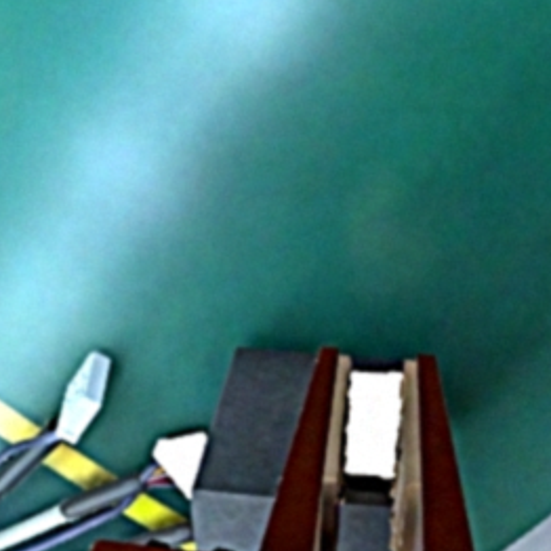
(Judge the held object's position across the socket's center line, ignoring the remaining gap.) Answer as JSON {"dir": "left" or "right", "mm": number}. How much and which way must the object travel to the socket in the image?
{"dir": "right", "mm": 2.1}
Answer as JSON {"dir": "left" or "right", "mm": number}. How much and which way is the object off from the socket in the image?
{"dir": "left", "mm": 2.1}
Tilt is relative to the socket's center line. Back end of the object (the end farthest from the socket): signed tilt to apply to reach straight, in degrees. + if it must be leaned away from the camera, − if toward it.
-4.3°
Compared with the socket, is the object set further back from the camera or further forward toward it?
Further back
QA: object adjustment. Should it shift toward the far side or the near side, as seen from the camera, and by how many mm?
Near side, 2.1 mm
